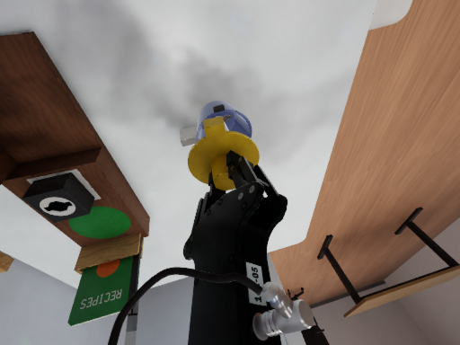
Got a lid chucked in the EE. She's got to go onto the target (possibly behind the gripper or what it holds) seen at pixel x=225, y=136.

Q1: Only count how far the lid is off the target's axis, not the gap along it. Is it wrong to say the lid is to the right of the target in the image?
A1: Yes

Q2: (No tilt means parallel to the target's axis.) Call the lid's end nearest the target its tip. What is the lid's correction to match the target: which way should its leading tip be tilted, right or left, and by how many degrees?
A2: Left, 7 degrees

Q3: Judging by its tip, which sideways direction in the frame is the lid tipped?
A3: Right

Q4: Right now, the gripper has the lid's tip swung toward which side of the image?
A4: Right

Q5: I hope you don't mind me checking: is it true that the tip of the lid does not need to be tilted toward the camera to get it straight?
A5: Yes

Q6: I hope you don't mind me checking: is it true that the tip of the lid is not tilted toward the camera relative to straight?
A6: No

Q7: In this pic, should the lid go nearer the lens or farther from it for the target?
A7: Farther
